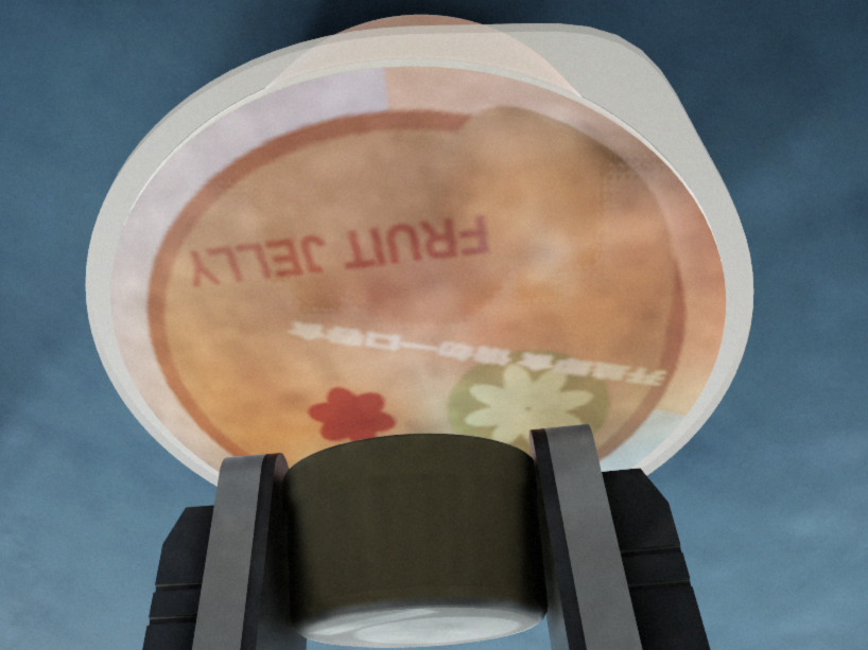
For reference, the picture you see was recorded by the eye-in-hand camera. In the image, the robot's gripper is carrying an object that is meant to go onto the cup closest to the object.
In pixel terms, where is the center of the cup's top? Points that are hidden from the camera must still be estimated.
[415, 344]

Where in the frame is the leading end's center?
[409, 479]

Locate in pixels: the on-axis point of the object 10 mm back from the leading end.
[414, 560]

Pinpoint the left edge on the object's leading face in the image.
[283, 485]

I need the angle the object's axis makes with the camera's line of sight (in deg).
71 degrees

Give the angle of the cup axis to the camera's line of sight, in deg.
42 degrees

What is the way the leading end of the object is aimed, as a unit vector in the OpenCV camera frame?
[-0.04, -0.92, 0.40]

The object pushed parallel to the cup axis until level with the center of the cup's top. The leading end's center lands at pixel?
[414, 342]

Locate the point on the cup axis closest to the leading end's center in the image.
[410, 480]

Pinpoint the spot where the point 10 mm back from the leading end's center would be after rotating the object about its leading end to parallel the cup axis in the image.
[406, 547]

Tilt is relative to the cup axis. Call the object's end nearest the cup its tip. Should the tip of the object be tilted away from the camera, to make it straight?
Yes

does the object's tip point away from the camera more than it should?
no

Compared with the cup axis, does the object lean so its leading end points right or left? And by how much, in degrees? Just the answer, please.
left, 5 degrees

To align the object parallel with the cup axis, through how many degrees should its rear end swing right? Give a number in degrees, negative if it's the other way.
-5
